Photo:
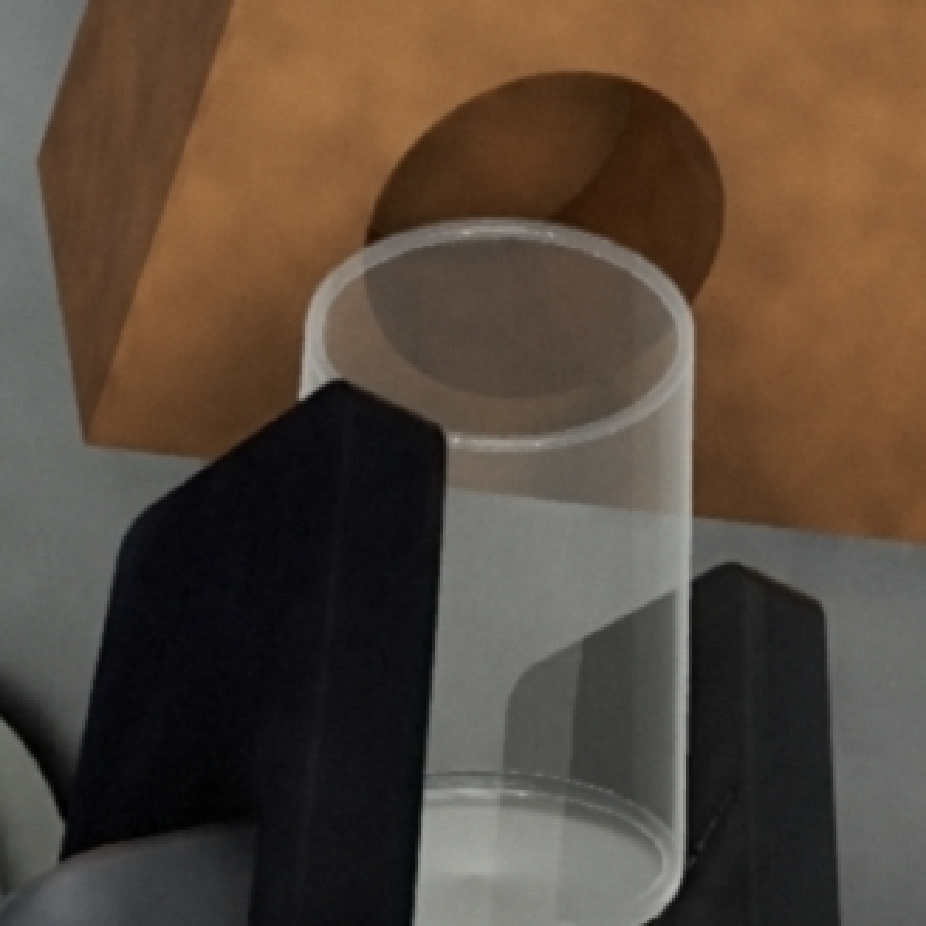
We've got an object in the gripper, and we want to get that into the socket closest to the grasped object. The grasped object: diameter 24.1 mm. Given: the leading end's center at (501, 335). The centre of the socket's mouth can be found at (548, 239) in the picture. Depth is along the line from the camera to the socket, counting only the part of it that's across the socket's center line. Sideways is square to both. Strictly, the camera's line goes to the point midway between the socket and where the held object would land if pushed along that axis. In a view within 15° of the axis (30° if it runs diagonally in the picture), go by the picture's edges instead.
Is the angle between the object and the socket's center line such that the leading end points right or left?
Right
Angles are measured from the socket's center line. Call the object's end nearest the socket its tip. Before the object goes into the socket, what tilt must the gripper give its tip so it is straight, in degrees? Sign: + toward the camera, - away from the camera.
-15°
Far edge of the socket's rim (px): (615, 372)
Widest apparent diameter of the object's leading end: 387 px
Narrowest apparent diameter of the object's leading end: 223 px
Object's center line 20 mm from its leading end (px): (486, 632)
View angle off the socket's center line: 35 degrees
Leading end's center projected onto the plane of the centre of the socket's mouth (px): (468, 267)
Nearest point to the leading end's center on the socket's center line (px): (585, 305)
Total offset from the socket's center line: 5.6 mm
